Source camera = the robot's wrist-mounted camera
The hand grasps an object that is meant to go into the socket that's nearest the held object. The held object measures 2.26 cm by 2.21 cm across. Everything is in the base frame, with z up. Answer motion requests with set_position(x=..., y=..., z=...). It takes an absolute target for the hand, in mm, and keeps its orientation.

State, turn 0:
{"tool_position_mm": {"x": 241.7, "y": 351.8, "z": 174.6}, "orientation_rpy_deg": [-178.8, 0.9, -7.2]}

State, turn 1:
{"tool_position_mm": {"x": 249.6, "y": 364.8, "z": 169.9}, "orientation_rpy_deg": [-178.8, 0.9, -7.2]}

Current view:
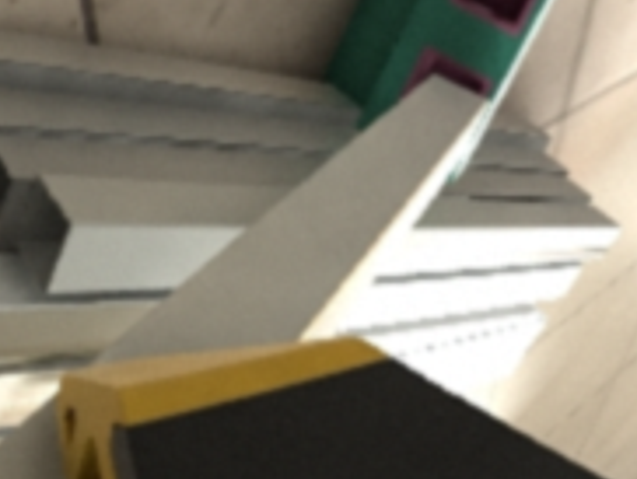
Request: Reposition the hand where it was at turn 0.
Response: set_position(x=241.7, y=351.8, z=174.6)
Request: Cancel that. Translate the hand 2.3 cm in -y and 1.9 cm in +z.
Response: set_position(x=249.6, y=341.8, z=188.9)
